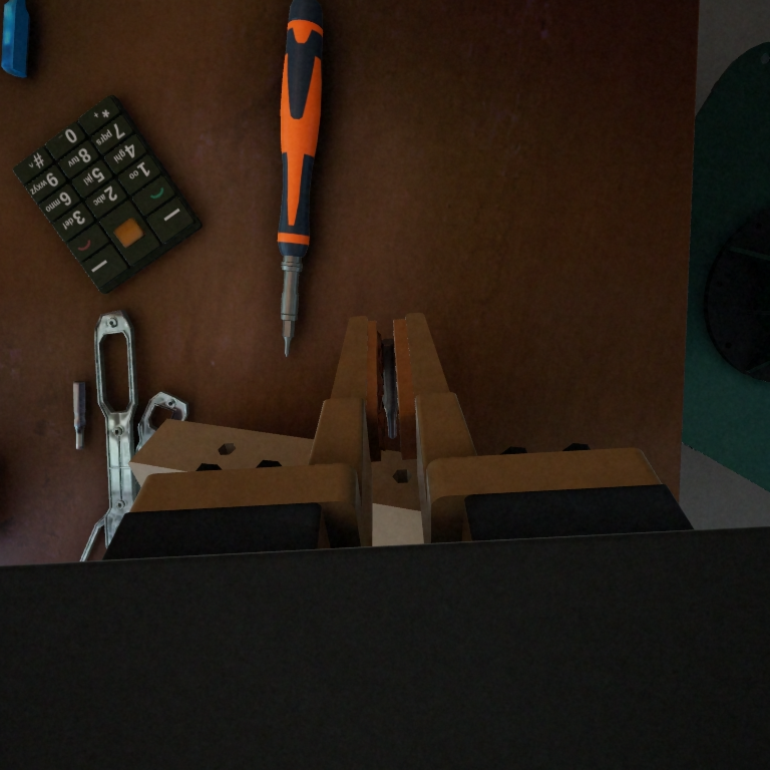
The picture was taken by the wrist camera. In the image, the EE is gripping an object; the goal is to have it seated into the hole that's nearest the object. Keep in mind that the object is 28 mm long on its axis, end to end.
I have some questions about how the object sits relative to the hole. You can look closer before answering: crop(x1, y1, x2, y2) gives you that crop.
crop(310, 330, 500, 520)
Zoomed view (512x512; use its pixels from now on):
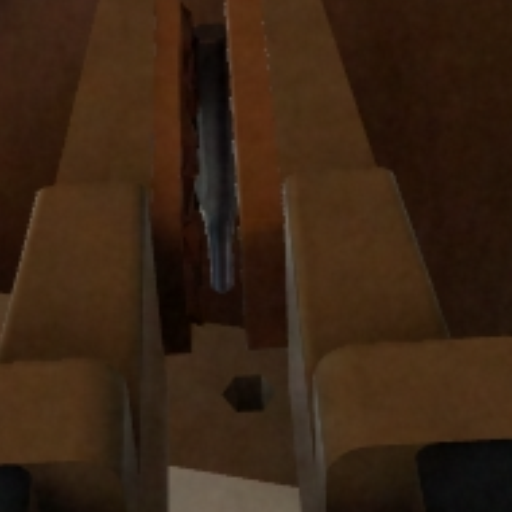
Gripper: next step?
Swing the object's tail end 8 degrees towards the camera, pivoting on its leading end. Move the object 2.0 mm right and 0.5 mm towards the camera. Then slide it straight in.
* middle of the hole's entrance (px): x=248, y=393
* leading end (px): x=222, y=288
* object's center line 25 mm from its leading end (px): x=212, y=61
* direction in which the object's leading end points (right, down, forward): [0.04, 0.87, 0.50]
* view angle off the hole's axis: 41 degrees
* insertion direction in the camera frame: [0.06, 0.79, 0.62]
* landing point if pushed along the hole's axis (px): x=229, y=390
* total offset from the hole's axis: 2.1 mm
